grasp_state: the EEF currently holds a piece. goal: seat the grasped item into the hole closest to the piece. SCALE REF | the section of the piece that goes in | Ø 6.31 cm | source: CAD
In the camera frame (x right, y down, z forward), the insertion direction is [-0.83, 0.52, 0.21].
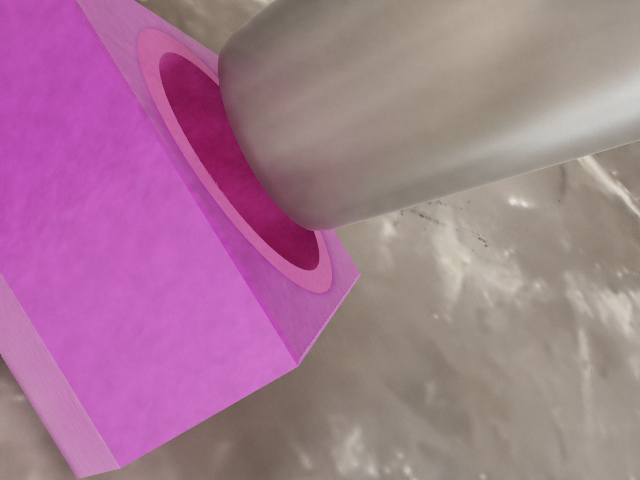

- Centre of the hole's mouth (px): (248, 162)
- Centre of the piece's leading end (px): (279, 137)
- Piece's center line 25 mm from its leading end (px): (357, 98)
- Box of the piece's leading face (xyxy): [213, 41, 328, 232]
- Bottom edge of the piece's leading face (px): (324, 225)
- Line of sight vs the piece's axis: 69°
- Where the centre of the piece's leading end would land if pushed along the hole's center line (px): (254, 155)
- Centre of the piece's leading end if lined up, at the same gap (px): (275, 144)
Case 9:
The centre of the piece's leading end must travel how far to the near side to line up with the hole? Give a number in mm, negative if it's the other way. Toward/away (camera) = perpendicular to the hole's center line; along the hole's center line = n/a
10.2
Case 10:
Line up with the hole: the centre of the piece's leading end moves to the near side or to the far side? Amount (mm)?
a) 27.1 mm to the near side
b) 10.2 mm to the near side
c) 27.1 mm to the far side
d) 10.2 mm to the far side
b
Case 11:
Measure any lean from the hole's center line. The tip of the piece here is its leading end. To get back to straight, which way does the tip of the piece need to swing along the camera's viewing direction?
Toward the camera
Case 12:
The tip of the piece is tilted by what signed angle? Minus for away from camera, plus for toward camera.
-11°
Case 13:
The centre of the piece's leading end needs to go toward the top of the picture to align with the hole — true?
No
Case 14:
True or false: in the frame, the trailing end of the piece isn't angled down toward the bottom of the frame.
False
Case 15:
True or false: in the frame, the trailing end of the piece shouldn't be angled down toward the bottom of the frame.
True
